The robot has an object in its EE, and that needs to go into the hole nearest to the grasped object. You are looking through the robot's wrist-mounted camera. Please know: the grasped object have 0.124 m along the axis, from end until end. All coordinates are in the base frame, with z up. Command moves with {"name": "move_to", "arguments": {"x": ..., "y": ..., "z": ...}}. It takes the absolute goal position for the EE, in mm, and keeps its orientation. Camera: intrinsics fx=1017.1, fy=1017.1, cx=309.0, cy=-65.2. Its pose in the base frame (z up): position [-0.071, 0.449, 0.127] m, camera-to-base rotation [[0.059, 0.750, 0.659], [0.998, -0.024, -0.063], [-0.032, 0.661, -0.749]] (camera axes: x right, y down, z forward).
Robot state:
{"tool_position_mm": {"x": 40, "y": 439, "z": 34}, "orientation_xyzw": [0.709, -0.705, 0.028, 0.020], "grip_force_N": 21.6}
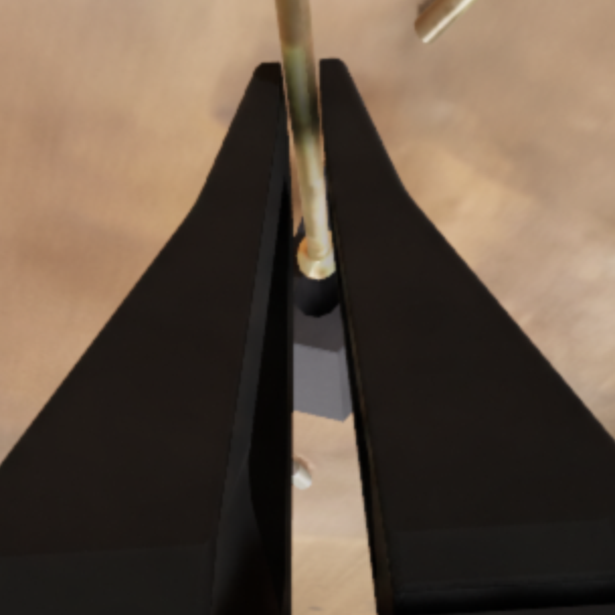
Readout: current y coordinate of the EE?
439

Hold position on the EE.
{"name": "move_to", "arguments": {"x": 40, "y": 439, "z": 34}}

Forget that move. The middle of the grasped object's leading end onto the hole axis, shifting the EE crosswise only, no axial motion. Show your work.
Now at {"x": 40, "y": 439, "z": 34}
Move by {"x": 0, "y": 0, "z": 4}
x: 40 + 0 = 40
y: 439 + 0 = 439
z: 34 + 4 = 38
Answer: {"name": "move_to", "arguments": {"x": 40, "y": 439, "z": 38}}
